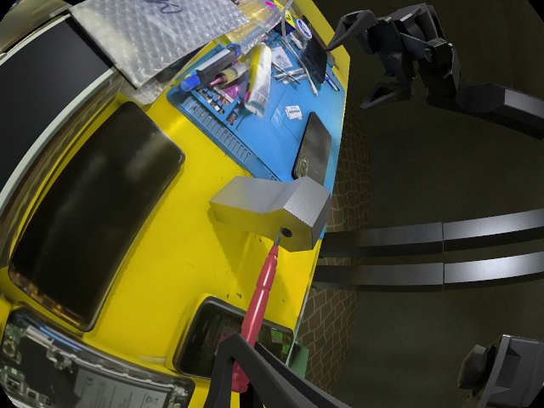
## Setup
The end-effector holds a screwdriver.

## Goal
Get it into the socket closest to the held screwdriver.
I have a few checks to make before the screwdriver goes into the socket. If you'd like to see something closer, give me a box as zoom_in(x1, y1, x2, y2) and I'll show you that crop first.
zoom_in(230, 180, 330, 280)
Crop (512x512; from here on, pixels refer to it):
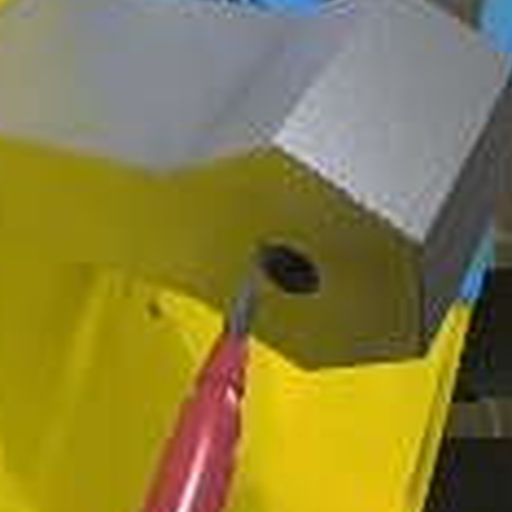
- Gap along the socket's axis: 2.6 mm
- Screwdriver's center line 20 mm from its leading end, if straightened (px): x=197, y=331
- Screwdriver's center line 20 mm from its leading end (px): x=231, y=346
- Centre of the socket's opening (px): x=289, y=270
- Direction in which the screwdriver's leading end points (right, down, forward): [0.25, -0.70, 0.67]
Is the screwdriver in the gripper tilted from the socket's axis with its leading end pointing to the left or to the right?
Left
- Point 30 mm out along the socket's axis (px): x=194, y=413
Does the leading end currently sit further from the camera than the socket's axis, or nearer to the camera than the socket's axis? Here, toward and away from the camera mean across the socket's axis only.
Nearer
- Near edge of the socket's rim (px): x=300, y=253
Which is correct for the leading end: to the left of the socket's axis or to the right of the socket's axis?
Left
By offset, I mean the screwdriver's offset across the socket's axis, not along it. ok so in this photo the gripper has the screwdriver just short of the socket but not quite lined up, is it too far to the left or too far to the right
too far to the left
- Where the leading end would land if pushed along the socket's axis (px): x=270, y=225
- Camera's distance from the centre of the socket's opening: 18.0 cm
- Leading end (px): x=263, y=237
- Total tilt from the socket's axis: 15°
